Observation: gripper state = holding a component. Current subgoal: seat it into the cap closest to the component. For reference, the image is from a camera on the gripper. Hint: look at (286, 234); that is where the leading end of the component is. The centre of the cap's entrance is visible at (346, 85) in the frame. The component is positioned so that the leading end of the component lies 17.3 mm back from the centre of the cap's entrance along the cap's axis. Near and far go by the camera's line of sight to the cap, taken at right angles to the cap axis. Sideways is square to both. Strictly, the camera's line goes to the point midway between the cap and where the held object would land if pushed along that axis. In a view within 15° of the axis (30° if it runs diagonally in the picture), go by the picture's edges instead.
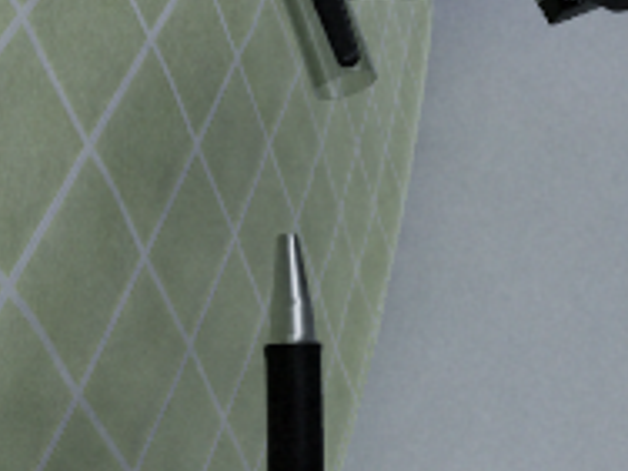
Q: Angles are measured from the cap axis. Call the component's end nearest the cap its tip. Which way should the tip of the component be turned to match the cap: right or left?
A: Left
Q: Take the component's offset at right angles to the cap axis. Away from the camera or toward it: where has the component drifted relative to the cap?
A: Away from it
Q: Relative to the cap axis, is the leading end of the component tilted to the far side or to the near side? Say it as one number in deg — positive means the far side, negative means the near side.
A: -2
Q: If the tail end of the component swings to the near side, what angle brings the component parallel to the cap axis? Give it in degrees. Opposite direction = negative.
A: 2
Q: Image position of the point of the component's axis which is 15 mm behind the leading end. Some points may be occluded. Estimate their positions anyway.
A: (292, 340)
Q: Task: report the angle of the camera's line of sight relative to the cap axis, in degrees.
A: 71
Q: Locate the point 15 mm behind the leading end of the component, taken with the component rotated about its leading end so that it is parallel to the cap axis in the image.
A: (312, 337)
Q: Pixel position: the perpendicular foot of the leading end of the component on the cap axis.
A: (382, 201)
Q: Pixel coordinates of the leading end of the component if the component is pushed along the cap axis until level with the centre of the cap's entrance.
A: (255, 123)
